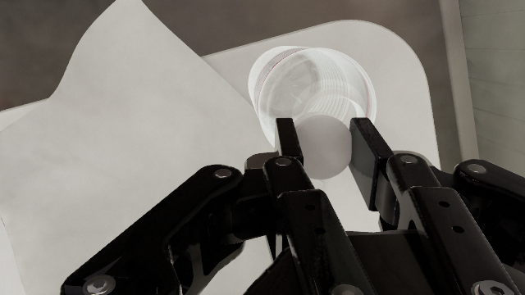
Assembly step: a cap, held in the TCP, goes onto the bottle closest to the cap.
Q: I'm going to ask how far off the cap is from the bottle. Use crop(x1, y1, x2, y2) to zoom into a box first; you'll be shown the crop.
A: crop(230, 40, 410, 220)
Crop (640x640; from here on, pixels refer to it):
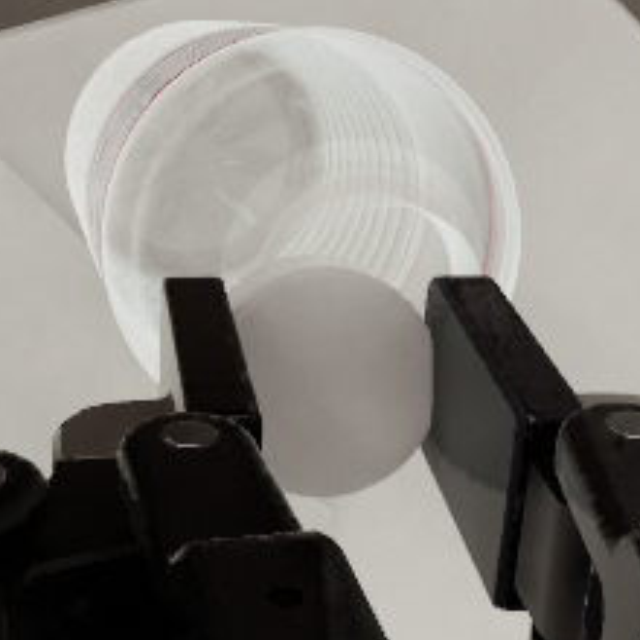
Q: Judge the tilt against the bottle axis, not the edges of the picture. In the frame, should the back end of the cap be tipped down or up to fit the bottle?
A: down
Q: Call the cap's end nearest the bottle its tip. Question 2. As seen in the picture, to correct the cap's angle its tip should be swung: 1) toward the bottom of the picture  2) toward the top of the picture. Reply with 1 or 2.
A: 2
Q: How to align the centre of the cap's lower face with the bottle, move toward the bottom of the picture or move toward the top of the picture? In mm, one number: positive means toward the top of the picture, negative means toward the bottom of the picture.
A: 7.3
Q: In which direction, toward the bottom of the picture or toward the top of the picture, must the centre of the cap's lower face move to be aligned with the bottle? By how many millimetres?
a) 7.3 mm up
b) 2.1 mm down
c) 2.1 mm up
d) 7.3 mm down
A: a
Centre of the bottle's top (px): [364, 284]
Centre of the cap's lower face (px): [308, 367]
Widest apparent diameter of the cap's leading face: 226 px
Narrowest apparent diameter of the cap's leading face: 219 px
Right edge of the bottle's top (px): [471, 282]
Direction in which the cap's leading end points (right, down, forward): [-0.03, -0.17, 0.99]
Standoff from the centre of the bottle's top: 15.0 mm
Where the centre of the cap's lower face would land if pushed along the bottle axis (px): [284, 339]
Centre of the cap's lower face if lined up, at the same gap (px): [395, 307]
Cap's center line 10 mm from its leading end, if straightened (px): [326, 388]
